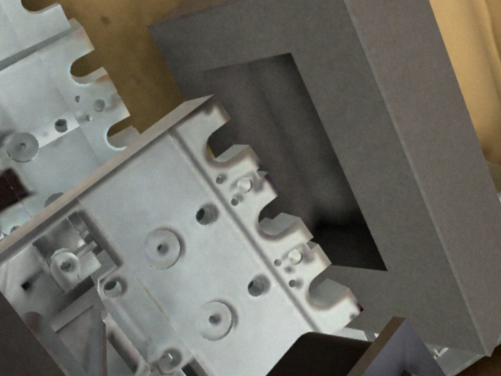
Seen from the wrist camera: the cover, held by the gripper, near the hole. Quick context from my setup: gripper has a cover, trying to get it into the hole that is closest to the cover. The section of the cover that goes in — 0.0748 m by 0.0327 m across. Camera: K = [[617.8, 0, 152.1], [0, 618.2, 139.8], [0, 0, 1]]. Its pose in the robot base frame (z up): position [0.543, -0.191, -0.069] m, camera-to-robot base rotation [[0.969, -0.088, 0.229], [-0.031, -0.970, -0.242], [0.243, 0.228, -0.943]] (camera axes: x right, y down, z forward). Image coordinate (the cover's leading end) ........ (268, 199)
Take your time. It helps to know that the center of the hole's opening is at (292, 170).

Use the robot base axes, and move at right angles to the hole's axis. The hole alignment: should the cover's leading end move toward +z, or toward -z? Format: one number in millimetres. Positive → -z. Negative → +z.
0.2
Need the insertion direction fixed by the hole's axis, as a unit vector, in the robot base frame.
[0.78, 0.38, -0.49]
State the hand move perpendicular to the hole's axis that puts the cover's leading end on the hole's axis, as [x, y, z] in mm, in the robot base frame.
[-0.1, -0.1, -0.2]
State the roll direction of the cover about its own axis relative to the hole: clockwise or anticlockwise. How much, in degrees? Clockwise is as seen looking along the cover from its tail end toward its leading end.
14° anticlockwise
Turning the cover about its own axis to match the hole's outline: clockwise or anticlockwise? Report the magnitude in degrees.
14° clockwise
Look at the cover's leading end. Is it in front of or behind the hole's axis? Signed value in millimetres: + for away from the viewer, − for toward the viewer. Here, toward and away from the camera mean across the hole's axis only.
-0.2
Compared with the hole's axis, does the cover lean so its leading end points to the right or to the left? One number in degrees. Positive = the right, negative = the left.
10
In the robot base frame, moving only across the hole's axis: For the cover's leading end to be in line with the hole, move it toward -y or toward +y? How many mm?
0.1 mm -y
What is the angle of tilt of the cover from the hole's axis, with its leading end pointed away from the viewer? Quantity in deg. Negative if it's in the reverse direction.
-23
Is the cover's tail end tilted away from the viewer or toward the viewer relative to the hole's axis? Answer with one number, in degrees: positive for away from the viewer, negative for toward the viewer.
23
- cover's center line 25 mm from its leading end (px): (204, 250)
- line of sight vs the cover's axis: 76°
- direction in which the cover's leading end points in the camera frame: [0.79, -0.59, 0.16]
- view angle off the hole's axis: 50°
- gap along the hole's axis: 15.1 mm
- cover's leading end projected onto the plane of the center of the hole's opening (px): (293, 170)
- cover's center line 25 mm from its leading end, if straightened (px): (222, 253)
